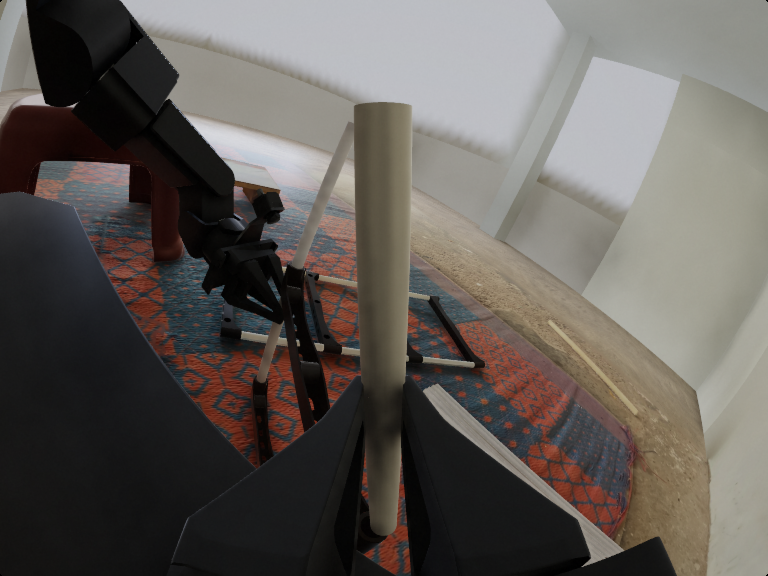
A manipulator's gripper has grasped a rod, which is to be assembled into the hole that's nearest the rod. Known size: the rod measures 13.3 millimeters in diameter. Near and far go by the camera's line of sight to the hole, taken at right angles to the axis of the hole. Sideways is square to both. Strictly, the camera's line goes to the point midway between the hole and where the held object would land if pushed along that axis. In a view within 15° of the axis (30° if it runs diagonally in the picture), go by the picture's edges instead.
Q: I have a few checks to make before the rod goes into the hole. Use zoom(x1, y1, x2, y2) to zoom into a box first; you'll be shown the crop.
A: zoom(320, 430, 450, 560)
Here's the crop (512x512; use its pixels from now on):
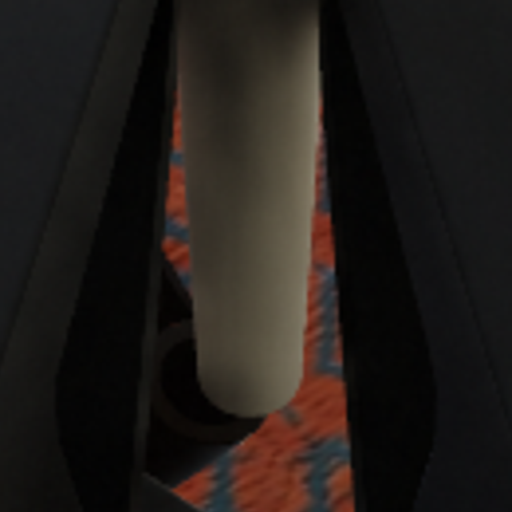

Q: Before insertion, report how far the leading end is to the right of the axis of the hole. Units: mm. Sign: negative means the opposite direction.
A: 3.0

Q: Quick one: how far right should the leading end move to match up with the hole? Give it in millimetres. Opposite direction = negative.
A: -3.0

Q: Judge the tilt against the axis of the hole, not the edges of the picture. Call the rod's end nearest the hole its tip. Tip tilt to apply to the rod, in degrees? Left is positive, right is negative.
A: +18°

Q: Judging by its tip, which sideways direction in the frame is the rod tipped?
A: Right

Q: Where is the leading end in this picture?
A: (250, 373)

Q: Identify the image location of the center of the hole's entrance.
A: (207, 381)

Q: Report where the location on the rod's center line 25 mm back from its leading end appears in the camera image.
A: (249, 286)

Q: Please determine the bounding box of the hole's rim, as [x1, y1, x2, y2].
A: [159, 338, 253, 425]

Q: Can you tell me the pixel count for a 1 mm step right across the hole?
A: 7.3

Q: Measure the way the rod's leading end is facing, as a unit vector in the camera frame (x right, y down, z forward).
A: [0.00, 0.92, 0.40]

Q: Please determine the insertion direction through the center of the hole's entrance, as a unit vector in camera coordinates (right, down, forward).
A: [-0.40, 0.83, 0.38]

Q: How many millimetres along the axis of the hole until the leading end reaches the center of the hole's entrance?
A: 6.4 mm

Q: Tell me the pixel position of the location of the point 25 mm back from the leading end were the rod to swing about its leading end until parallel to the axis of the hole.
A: (336, 296)

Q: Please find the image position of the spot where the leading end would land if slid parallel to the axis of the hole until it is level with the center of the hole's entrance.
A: (230, 390)

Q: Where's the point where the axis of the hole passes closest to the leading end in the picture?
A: (226, 364)
